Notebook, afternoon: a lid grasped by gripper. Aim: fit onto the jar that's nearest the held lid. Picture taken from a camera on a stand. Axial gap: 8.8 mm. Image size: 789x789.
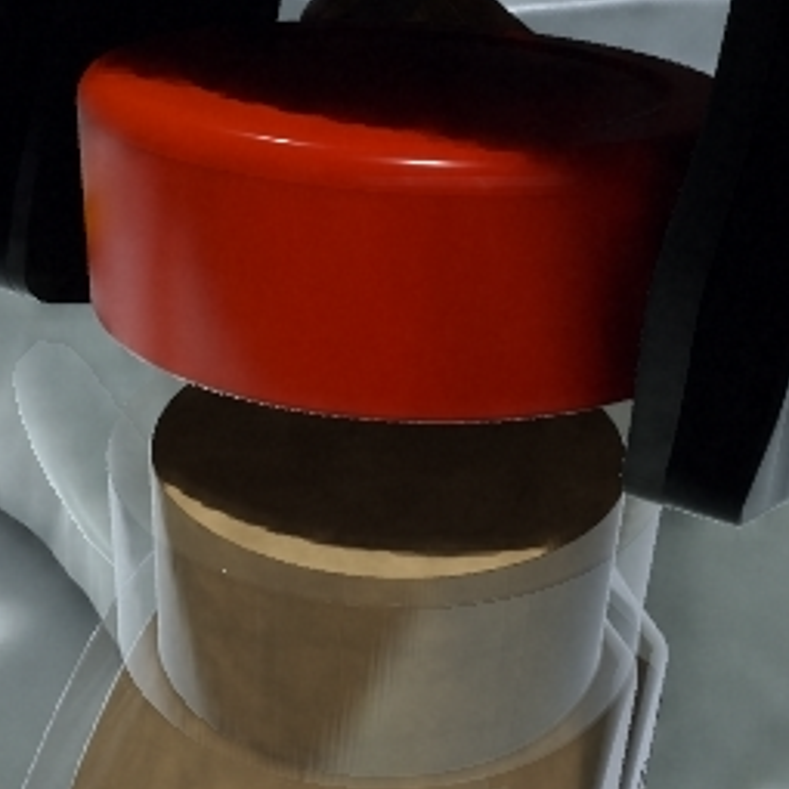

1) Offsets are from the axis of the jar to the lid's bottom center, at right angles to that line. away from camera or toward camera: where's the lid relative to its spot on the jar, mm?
away from camera, 5.9 mm
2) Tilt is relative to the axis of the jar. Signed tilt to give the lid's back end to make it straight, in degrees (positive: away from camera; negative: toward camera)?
-4°
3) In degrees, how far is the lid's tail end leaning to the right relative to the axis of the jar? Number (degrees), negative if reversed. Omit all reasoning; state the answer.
-2
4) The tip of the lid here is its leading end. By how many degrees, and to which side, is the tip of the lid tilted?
2° to the right
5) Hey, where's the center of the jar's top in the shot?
[396, 434]
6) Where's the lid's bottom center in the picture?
[425, 287]
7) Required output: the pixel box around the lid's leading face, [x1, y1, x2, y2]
[93, 197, 735, 426]
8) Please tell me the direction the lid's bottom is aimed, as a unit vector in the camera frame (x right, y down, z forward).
[-0.08, 0.91, 0.41]
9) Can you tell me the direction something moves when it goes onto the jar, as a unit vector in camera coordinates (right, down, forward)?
[-0.12, 0.88, 0.47]
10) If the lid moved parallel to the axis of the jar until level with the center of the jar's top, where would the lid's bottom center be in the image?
[418, 394]
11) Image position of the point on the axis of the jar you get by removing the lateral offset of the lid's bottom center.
[403, 321]
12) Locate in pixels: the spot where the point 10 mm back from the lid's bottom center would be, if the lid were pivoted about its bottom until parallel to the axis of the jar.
[434, 152]
